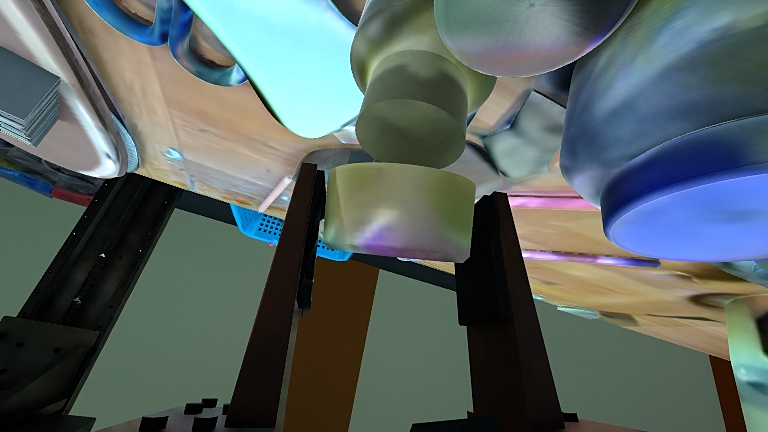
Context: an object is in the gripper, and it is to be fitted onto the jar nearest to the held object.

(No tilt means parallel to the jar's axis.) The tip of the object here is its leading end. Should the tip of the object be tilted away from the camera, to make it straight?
Yes
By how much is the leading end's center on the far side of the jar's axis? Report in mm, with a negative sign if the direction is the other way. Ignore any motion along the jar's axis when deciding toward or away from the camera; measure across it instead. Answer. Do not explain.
0.0
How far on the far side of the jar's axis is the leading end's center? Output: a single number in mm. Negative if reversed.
0.0
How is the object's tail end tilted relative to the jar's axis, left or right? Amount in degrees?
Right, 4.7 degrees
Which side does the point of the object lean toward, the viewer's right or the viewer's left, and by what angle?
The viewer's left, 4.7°
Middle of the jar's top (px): (409, 141)
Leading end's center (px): (400, 184)
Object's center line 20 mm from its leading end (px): (394, 246)
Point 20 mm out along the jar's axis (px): (400, 190)
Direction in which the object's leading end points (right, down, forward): [0.10, -0.99, 0.10]
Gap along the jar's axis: 17.7 mm
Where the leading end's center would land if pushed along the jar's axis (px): (409, 140)
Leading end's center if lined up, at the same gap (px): (401, 184)
